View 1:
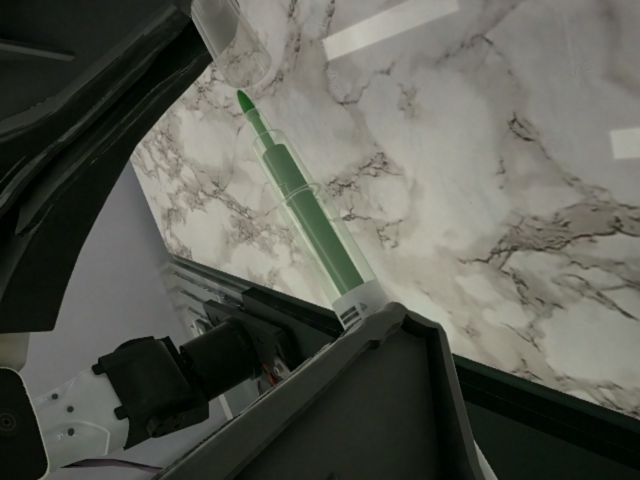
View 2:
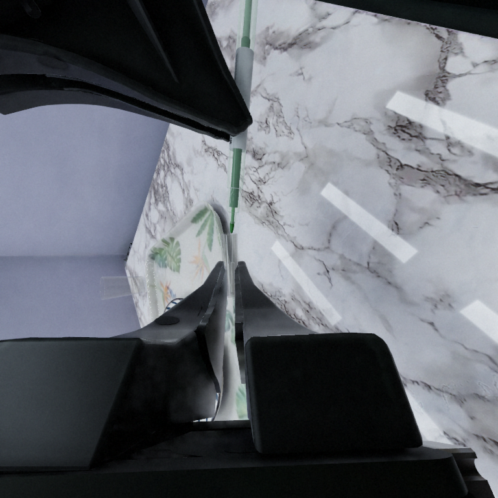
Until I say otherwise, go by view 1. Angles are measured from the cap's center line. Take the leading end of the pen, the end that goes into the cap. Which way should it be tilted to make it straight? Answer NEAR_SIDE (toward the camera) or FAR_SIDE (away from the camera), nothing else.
FAR_SIDE
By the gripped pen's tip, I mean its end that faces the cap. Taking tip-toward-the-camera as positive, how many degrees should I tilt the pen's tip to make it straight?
-6 degrees
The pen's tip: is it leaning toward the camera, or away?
toward
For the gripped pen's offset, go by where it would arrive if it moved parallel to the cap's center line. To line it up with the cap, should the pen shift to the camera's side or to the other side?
the camera's side
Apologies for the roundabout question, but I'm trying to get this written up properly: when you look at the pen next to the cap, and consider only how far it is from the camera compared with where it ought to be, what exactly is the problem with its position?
It's too far from the camera
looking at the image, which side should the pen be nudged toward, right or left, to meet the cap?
right
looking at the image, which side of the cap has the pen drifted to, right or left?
left
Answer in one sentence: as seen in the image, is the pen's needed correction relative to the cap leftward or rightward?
Its needed correction is rightward.
